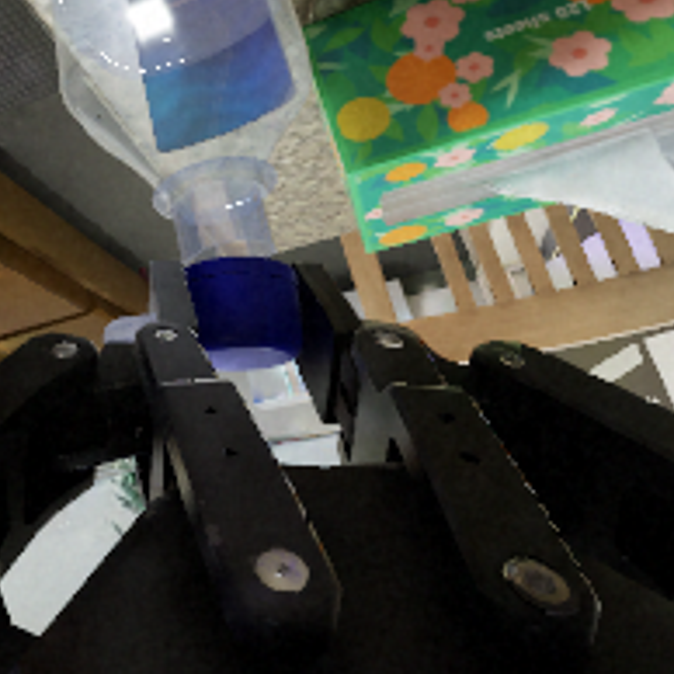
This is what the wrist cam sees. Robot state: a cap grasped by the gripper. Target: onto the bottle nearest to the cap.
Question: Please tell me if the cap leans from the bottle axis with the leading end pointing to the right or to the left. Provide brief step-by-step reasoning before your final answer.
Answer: Leading end at (235, 277)
20 mm back along its center line: (240, 357)
If it were straight, that would be at (254, 356)
The difference has a component of 13.7 px to the left
At about 4.3 px/mm, that's 13.7 / 4.3 = 3.2 mm
Its back end leans asin(3.2 / 20) = 9° that way, so its leading end points to the right
Final answer: right

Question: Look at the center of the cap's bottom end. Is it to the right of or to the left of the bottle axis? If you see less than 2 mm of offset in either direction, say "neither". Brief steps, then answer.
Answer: Leading end at (235, 277), bottle at (230, 257)
Gap along the axis ≈ 4.5 mm
Pushed straight on, it lands at (231, 261)
Its miss has a component of 0.6 px to the right
Scale that way ≈ 4.06 px/mm
Offset = 0.6 / 4.06 = 0.1 mm
Final answer: neither

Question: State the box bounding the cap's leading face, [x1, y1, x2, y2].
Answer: [176, 255, 296, 296]
